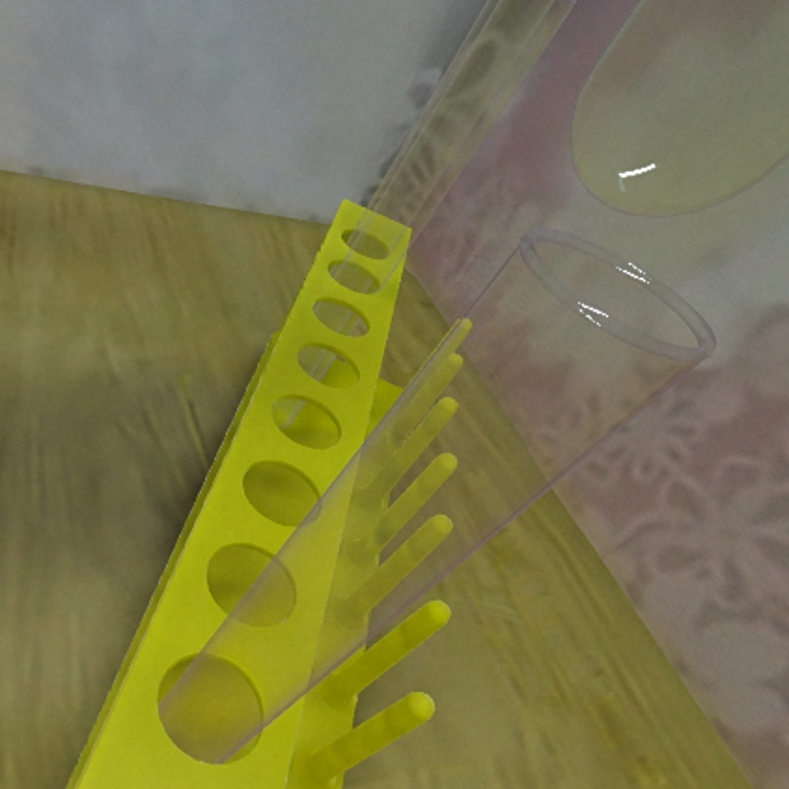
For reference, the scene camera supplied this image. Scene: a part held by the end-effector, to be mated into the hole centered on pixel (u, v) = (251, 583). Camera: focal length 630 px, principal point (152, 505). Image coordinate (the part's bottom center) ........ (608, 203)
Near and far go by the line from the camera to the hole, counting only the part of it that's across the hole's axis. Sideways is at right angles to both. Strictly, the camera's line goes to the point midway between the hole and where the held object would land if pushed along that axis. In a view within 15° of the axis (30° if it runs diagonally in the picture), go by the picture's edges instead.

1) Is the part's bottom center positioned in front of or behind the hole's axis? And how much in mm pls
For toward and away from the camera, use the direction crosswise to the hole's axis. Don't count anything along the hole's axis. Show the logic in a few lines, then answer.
Bottom at (608, 203), hole at (251, 583)
Gap along the axis ≈ 96.5 mm
Pushed straight in, it lands at (256, 627)
Its miss has a component of 32.1 px toward the viewer
Scale that way ≈ 3.56 px/mm
Offset = 32.1 / 3.56 = 9.0 mm
Answer: 9.0 mm in front
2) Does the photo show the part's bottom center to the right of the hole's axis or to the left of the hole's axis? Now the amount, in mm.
6.9 mm right
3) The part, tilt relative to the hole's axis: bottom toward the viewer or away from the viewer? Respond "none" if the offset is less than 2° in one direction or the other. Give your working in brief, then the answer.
If it were straight, the part would be seen about 77° from end-on
It's seen about 77° from end-on
Its back end leans 77 - 77 = 0°
Answer: none
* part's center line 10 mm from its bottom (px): (697, 96)
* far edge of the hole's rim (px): (274, 555)
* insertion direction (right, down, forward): [-0.24, 0.60, 0.77]
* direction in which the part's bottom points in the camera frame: [-0.25, 0.60, 0.76]
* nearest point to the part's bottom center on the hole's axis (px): (563, 154)
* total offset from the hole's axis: 11.3 mm
